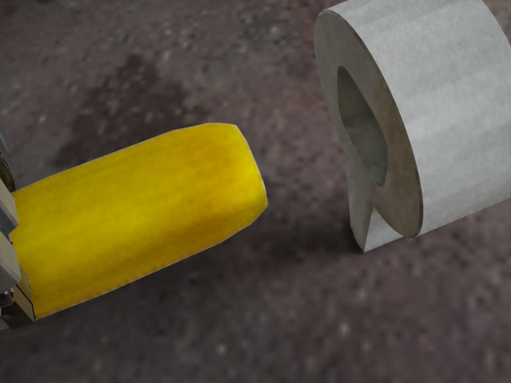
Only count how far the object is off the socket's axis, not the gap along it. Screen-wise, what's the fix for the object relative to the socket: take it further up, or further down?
Take it further down on the screen.

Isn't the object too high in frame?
Yes

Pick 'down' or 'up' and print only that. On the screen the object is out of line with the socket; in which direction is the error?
up

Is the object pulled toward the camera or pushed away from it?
pushed

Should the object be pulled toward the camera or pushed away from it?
pulled

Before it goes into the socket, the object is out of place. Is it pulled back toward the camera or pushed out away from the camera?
Pushed out
